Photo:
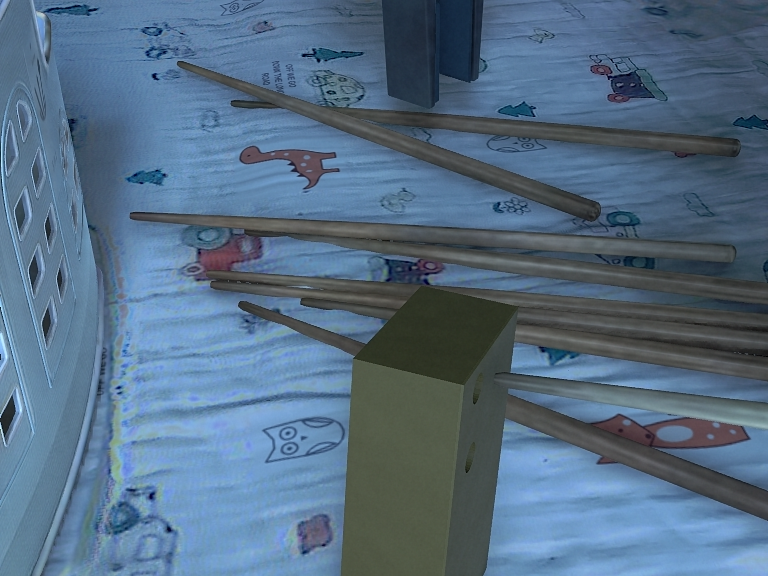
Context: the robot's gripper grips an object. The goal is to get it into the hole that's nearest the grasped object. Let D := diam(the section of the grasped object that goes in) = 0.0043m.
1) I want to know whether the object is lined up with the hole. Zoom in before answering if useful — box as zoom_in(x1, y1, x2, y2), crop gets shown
zoom_in(440, 280, 610, 450)
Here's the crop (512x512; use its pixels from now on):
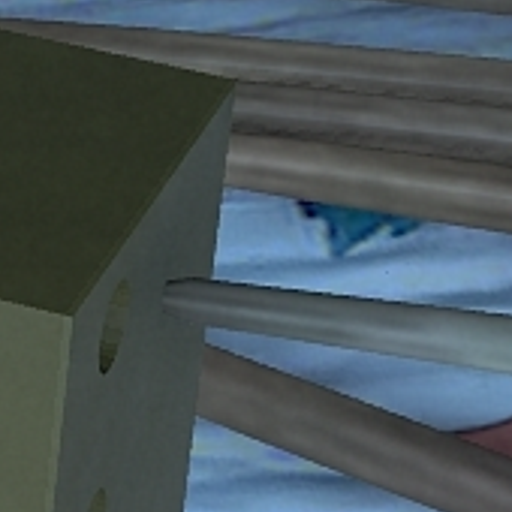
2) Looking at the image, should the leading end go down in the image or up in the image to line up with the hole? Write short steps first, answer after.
Leading end at [166, 297], hole at [114, 326]
Gap along the axis ≈ 3.3 mm
Pushed straight in, it lands at [126, 287]
Its miss has a component of 40.8 px up in the image
Scale that way ≈ 12.89 px/mm
Offset = 40.8 / 12.89 = 3.2 mm
So: down
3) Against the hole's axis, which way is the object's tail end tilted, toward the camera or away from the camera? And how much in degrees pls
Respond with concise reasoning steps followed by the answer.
If it were straight, the object would be seen about 78° from end-on
It's seen about 73° from end-on
Its tail end leans 78 - 73 = 5° toward the camera, so its leading end points away from the camera
So: toward, 5°
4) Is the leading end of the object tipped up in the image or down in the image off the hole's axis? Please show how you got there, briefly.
Leading end at [166, 297]
20 mm back along its center line: [420, 332]
If it were straight, that would be at [419, 357]
The difference has a component of 24.0 px up in the image
At about 13.25 px/mm, that's 24.0 / 13.25 = 1.8 mm
Its tail end leans asin(1.8 / 20) = 5° that way, so its leading end points down in the image
So: down
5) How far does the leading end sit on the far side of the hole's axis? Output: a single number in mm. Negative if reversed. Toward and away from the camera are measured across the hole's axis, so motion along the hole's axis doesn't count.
1.2
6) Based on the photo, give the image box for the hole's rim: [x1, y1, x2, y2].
[98, 278, 129, 374]
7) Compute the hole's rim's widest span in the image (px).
98 px
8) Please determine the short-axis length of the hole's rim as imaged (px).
21 px
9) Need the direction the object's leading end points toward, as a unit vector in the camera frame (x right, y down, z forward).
[-0.92, -0.10, 0.39]
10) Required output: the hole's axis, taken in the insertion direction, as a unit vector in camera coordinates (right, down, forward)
[-0.93, -0.20, 0.31]
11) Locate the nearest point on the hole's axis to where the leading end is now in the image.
[154, 336]
